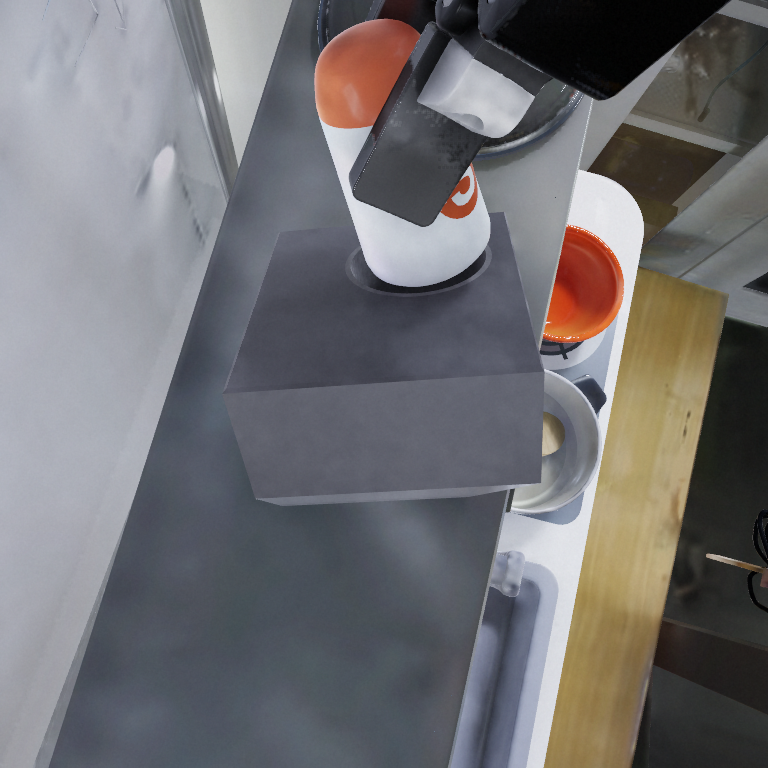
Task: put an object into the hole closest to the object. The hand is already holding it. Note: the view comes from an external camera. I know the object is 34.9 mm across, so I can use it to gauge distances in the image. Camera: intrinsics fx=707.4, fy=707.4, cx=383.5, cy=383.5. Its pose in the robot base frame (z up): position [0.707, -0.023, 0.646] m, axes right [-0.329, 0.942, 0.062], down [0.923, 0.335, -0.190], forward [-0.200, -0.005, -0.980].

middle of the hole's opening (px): (417, 258)
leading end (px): (429, 248)
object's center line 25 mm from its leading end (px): (404, 170)
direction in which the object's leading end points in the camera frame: [0.29, 0.63, 0.72]
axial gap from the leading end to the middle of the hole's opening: 6.9 mm
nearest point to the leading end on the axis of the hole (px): (415, 236)
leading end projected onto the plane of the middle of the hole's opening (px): (431, 270)
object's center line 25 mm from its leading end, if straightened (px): (422, 158)
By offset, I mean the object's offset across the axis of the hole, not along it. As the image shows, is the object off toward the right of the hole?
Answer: Yes
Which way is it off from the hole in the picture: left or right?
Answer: Right
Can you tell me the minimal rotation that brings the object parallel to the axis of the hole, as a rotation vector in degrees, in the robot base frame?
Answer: [-3, -13, -9]
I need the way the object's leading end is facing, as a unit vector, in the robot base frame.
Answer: [0.34, 0.48, -0.81]
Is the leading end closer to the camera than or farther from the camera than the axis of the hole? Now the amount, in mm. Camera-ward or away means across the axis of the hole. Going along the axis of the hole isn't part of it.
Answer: 7.7 mm closer
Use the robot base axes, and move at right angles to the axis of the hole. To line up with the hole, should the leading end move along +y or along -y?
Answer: -y
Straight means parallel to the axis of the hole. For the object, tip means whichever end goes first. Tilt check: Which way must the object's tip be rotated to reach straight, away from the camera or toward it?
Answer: The tip must be rotated 12° toward the camera.
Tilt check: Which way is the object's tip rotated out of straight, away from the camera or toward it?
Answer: The tip is rotated 12° away from the camera.
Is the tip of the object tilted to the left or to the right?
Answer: The tip is tilted to the right.
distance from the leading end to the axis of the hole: 8.5 mm
